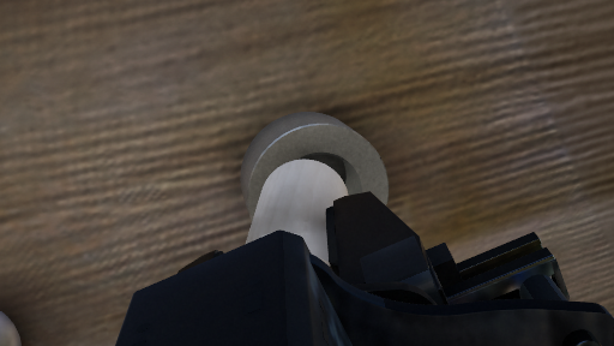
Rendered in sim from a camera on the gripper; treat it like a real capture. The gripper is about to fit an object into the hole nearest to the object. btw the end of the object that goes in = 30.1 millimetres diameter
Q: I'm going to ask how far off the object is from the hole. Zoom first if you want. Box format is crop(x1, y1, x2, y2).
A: crop(180, 40, 430, 290)
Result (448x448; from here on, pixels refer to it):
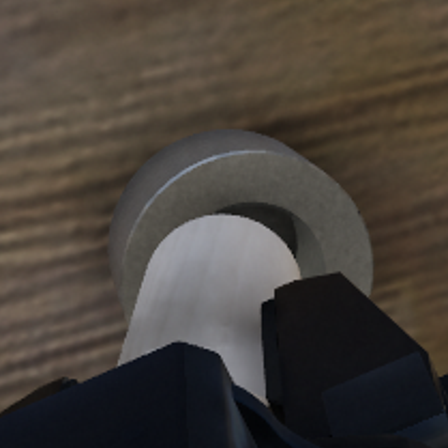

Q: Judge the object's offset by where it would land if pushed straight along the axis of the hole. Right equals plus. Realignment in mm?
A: 8.6 mm

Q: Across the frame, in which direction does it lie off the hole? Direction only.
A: left

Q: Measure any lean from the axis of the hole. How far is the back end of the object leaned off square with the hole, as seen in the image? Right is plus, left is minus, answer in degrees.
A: -10.9°

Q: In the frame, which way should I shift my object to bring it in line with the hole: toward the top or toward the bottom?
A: bottom

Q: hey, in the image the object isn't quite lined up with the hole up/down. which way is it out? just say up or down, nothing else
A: up
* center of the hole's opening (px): (249, 279)
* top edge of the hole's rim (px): (250, 201)
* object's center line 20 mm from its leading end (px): (220, 324)
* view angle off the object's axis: 15.8 degrees
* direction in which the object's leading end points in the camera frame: [0.01, -0.23, 0.97]
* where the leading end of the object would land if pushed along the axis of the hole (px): (208, 269)
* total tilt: 10.9 degrees
